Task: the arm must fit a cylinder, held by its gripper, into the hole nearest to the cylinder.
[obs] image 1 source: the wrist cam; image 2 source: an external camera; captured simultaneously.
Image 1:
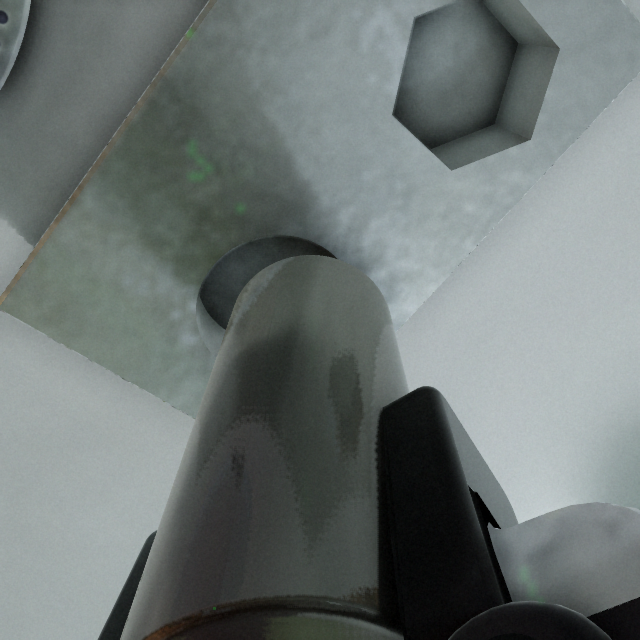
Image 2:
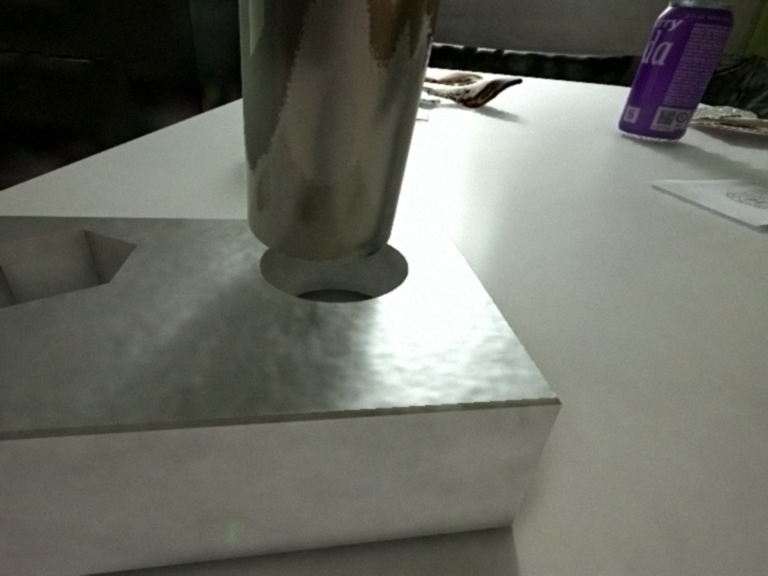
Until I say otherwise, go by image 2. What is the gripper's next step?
Tilt the cylinder's rear end 4° left and 9° away from the camera, pivoting on its leading end. Move the cylinder 0.3 cm right and 0.5 cm towards the camera. Then push it straight in.
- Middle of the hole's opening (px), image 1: [277, 311]
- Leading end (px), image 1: [311, 330]
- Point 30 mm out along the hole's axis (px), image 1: [295, 389]
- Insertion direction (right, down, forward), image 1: [-0.16, -0.45, 0.88]
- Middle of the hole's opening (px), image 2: [335, 262]
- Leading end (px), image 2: [321, 222]
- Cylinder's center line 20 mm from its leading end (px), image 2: [329, 135]
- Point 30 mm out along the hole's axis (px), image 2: [339, 123]
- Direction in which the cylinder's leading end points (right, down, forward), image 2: [-0.17, 0.75, 0.63]
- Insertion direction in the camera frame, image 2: [-0.08, 0.85, 0.52]
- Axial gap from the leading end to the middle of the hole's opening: 0.8 cm
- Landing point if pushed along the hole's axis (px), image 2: [321, 251]
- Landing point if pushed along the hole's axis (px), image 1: [306, 314]
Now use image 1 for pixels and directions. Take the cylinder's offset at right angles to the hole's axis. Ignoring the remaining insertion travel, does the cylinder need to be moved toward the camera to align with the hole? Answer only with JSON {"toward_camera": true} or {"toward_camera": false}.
{"toward_camera": true}
